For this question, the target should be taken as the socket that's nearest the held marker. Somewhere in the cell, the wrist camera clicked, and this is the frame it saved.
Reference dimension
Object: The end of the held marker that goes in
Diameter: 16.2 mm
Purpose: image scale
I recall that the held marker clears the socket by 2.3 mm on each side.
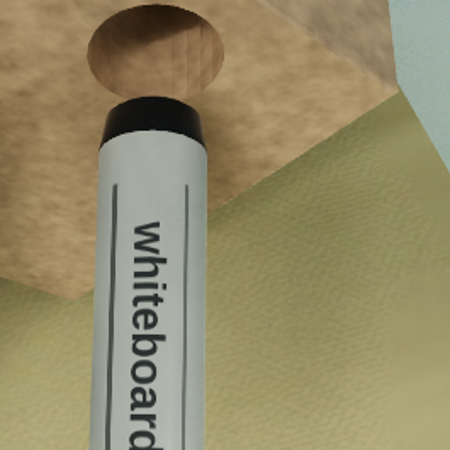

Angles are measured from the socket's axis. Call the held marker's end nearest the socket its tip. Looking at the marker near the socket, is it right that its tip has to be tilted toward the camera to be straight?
No
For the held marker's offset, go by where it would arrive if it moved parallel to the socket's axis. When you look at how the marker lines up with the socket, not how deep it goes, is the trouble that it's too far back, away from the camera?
Yes
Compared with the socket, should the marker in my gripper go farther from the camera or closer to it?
It should go closer to the camera.
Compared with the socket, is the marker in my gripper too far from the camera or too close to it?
It's too far from the camera.
